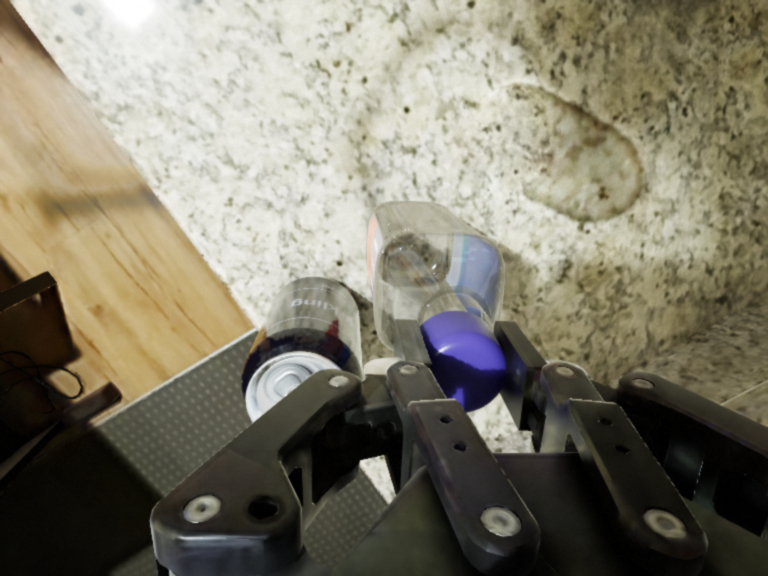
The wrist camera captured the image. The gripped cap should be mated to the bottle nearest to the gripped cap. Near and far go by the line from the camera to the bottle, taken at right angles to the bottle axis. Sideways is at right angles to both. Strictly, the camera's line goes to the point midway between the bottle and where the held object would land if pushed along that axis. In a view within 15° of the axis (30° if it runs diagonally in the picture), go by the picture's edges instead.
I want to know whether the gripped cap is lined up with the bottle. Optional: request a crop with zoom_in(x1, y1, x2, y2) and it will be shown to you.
zoom_in(350, 220, 540, 410)
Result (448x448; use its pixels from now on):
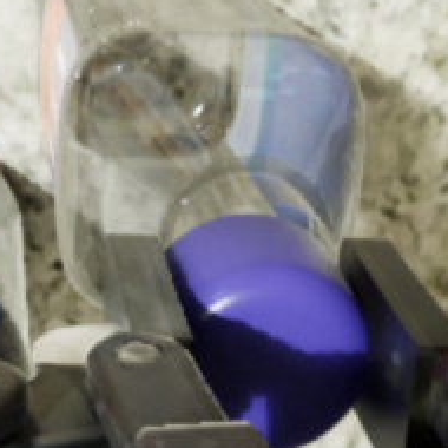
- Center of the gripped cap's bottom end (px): (240, 305)
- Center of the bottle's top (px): (264, 274)
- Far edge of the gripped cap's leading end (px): (281, 381)
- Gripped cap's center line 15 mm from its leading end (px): (261, 356)
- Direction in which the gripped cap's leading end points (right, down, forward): [-0.07, -0.36, 0.93]
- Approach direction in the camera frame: [-0.07, -0.30, 0.95]
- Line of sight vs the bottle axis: 27.0°
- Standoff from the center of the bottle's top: 11.6 mm
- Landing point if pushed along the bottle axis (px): (225, 275)
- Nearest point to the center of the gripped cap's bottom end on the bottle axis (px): (281, 305)
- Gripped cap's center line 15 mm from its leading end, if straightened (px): (262, 350)
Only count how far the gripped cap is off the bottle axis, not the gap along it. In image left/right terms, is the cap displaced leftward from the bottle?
Yes
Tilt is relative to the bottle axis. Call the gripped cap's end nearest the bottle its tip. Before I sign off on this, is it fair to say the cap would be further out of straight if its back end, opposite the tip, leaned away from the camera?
Yes
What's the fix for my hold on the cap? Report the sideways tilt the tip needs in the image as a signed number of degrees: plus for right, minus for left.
-1.9°
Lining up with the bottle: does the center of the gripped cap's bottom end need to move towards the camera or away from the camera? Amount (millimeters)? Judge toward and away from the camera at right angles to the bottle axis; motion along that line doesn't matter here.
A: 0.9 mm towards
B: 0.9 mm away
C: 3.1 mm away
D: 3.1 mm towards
C
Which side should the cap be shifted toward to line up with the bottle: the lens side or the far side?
the far side
